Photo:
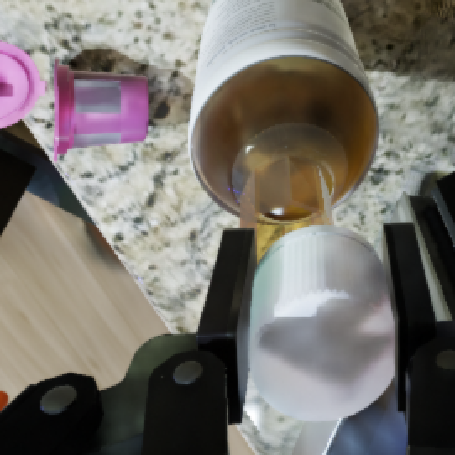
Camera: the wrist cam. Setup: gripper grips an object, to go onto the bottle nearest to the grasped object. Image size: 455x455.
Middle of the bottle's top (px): [288, 240]
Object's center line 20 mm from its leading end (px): [326, 344]
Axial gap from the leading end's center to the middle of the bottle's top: 26.4 mm
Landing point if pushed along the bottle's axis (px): [310, 214]
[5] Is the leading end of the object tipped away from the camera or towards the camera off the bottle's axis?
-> Away
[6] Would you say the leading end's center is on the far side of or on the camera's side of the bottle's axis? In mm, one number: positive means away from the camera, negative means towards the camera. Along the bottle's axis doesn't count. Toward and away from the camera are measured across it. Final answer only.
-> -7.3
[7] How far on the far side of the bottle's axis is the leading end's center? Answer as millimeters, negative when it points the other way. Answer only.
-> -7.3
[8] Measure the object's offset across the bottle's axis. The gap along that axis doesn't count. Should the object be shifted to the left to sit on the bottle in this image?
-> Yes
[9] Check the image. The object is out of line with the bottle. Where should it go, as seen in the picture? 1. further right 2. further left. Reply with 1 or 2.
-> 2
